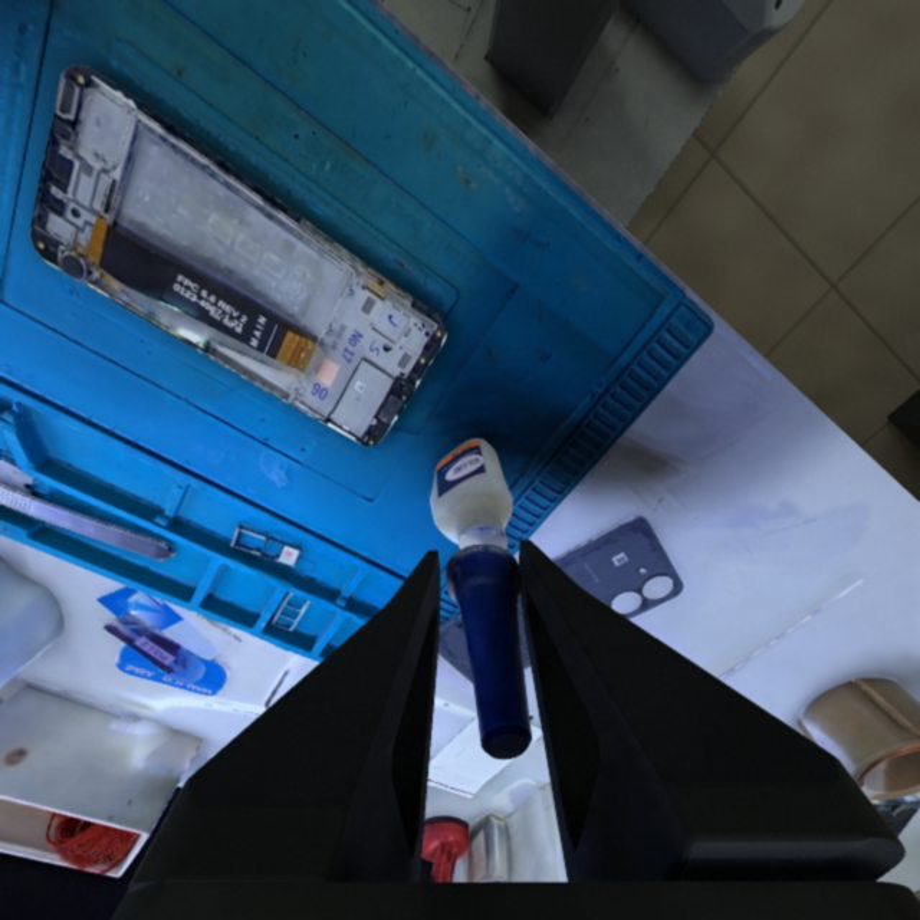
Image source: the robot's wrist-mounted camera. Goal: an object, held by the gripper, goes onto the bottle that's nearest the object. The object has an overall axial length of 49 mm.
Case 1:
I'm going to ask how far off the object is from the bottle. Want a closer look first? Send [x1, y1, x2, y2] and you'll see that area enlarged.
[250, 430, 690, 870]
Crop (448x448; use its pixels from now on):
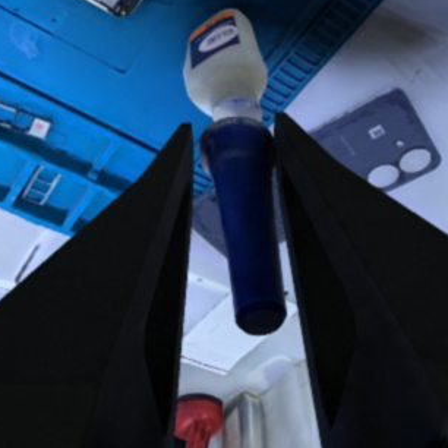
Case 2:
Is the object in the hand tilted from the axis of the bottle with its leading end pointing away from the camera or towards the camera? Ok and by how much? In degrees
0 degrees
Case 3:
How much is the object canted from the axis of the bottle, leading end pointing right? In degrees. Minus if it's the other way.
-1
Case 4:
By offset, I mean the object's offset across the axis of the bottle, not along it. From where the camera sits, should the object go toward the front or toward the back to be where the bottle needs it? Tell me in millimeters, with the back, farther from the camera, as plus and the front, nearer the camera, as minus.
+5 mm
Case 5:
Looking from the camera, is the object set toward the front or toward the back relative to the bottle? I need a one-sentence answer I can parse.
It is set toward the front.
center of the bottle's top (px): (237, 116)
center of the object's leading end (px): (236, 144)
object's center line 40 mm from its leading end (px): (256, 277)
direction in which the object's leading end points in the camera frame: [-0.05, -0.40, 0.91]
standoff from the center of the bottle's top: 20 mm
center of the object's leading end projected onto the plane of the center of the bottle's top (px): (231, 106)
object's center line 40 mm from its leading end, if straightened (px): (253, 277)
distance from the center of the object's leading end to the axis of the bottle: 5 mm
